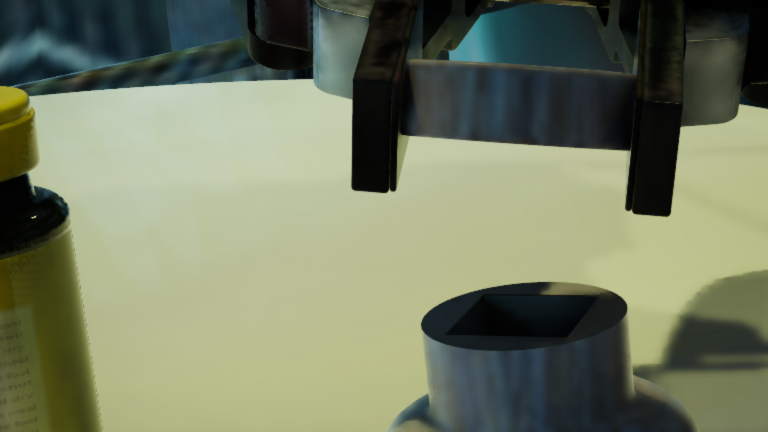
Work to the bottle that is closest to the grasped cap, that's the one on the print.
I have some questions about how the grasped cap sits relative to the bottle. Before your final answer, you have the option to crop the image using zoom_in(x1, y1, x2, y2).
zoom_in(340, 32, 740, 432)
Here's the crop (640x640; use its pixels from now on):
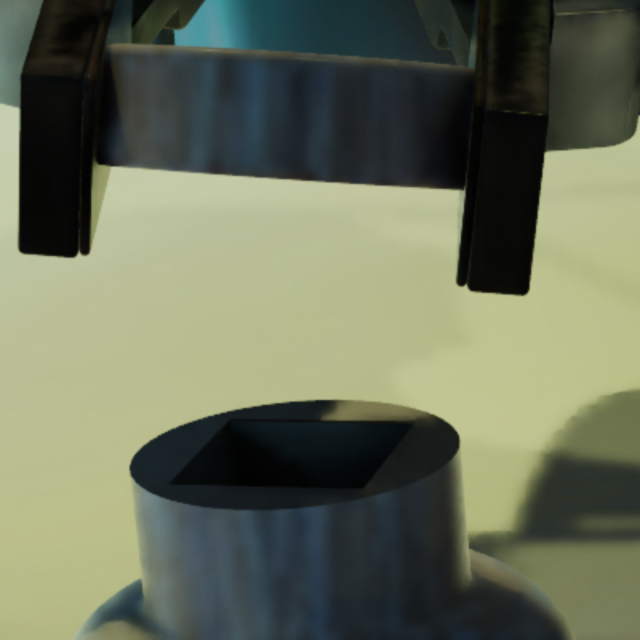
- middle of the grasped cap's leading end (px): (284, 177)
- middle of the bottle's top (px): (293, 452)
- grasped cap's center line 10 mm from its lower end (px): (291, 79)
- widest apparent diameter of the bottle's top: 331 px
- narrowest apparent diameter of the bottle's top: 107 px
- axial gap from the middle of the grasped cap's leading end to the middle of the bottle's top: 29.8 mm
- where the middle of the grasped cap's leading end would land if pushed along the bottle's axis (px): (309, 451)
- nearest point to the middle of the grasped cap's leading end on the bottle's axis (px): (268, 178)
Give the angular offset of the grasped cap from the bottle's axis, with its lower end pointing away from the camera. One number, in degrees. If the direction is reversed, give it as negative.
-13.1
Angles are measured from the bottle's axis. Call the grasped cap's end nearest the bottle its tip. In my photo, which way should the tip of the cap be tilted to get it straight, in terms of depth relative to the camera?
Away from the camera
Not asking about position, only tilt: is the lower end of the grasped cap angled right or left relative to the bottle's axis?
left
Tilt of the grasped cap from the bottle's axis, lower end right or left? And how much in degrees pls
9.4° left
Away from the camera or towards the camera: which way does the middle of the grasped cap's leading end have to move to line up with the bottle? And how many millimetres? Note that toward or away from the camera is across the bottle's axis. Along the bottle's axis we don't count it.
0.2 mm away
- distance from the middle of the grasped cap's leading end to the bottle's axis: 1.7 mm
